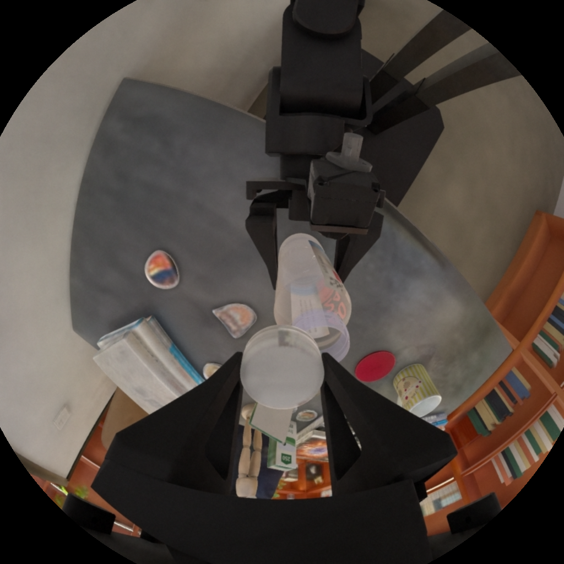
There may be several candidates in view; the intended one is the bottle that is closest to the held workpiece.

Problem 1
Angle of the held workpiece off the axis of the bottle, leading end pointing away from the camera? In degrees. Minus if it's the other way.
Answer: 17
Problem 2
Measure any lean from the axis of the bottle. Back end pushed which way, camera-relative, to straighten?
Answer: Away from the camera.
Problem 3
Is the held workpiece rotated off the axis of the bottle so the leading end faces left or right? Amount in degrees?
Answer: left, 3°
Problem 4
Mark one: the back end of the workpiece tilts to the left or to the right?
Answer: right
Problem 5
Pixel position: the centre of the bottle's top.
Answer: (320, 349)
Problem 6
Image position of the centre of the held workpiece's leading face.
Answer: (281, 359)
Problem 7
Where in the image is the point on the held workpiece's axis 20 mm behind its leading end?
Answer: (282, 378)
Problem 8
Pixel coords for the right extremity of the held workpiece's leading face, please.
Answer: (320, 355)
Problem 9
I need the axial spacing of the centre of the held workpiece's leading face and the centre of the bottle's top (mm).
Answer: 8 mm
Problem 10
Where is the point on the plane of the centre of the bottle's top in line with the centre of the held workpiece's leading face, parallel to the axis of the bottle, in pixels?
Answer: (282, 350)
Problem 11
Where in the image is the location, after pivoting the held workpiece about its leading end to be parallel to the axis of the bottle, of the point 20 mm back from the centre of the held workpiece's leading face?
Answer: (281, 388)
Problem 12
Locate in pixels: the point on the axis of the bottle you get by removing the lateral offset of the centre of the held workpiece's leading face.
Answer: (322, 358)
